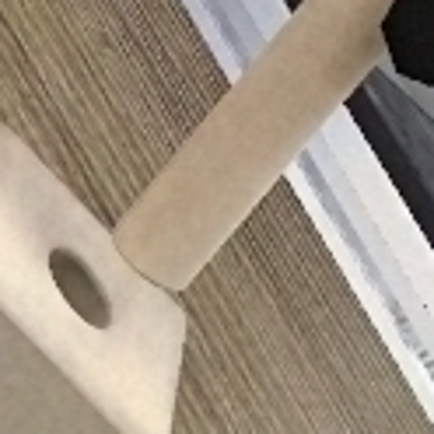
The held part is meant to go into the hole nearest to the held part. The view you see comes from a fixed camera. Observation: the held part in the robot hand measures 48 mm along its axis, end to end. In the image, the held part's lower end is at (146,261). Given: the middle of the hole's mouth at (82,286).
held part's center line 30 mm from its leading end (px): (332,41)
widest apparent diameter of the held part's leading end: 93 px
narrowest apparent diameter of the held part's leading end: 34 px
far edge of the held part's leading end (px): (160,250)
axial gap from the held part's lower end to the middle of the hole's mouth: 8.1 mm
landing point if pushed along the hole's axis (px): (86,304)
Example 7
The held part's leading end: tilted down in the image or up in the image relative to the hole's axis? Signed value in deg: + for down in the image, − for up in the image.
13
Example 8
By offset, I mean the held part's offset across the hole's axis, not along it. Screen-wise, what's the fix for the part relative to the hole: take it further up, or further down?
Take it further up on the screen.
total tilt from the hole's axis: 13°
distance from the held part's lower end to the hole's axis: 2.3 mm
